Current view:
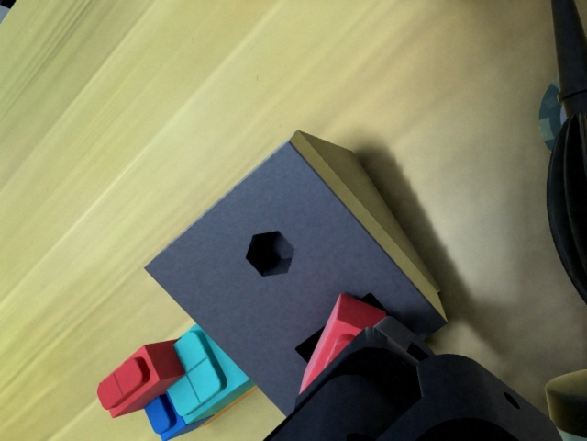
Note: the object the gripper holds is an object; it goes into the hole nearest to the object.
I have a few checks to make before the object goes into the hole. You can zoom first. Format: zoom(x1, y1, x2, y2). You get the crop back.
zoom(260, 250, 440, 430)
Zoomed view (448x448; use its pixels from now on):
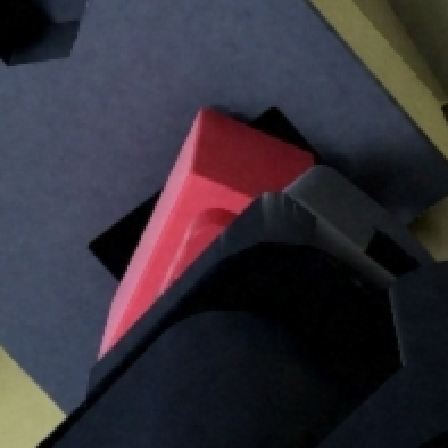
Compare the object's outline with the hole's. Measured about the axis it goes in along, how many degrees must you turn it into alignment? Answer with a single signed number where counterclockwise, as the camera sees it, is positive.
-27 degrees
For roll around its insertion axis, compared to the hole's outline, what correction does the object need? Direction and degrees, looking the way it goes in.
Clockwise 27°
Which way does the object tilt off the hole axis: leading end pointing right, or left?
Right
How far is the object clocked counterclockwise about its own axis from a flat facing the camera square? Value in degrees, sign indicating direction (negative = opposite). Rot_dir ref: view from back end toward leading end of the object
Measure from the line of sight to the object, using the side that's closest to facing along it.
-16
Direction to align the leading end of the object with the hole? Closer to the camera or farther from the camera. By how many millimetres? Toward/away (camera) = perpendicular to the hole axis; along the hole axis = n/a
0.5 mm closer
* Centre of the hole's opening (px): [218, 221]
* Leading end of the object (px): [210, 231]
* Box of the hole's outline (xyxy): [85, 104, 355, 331]
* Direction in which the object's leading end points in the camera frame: [0.15, -0.26, 0.95]
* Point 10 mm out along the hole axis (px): [217, 260]
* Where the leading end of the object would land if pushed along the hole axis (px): [210, 224]
